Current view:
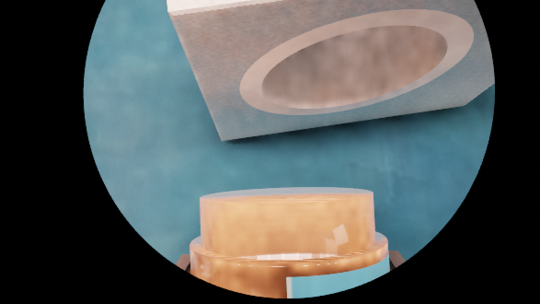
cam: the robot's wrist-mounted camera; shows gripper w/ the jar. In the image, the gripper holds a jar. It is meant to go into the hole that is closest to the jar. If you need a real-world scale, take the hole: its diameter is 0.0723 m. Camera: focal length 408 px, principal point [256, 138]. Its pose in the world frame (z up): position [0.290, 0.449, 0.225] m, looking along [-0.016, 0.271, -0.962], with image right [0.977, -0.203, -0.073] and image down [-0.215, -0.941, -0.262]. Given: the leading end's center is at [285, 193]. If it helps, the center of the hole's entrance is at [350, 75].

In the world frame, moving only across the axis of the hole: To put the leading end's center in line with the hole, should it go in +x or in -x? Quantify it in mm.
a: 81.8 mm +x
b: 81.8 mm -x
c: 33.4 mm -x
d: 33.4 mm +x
d

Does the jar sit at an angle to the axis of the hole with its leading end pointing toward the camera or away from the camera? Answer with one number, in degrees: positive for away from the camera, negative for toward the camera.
-12

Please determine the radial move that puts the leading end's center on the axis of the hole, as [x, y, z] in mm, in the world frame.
[33.4, -2.1, -0.4]

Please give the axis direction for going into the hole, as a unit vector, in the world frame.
[0.06, 1.00, 0.00]

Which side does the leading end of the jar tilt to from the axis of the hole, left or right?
right

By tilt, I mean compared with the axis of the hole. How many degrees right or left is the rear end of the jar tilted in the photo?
8° left.

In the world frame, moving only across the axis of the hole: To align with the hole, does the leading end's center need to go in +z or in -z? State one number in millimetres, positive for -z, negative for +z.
0.4
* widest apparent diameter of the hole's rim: 191 px
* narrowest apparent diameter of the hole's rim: 70 px
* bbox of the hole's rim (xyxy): [261, 25, 447, 108]
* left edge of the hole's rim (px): [262, 93]
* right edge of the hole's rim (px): [445, 55]
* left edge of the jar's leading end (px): [203, 195]
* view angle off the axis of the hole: 68°
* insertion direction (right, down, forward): [-0.14, -0.95, 0.27]
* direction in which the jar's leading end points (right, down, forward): [-0.04, -1.00, 0.05]
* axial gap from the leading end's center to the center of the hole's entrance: 42.7 mm
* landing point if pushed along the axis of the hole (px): [268, 88]
